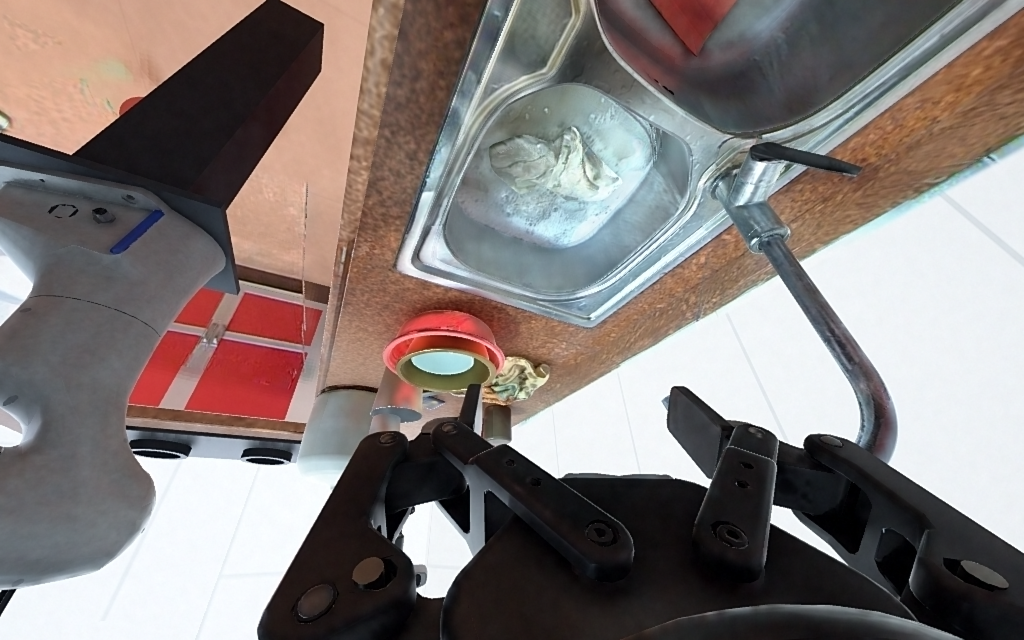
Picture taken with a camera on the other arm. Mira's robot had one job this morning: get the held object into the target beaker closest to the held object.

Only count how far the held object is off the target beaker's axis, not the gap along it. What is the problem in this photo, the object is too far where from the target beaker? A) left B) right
A
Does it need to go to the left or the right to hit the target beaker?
right
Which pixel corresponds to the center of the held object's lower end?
[386, 417]
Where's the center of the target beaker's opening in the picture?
[396, 415]
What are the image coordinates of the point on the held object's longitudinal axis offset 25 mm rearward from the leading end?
[385, 428]
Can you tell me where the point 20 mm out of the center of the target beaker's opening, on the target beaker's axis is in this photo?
[395, 424]
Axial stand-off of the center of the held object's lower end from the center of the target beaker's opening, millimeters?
6 mm
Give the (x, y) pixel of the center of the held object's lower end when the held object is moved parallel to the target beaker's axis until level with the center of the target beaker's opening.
[387, 414]
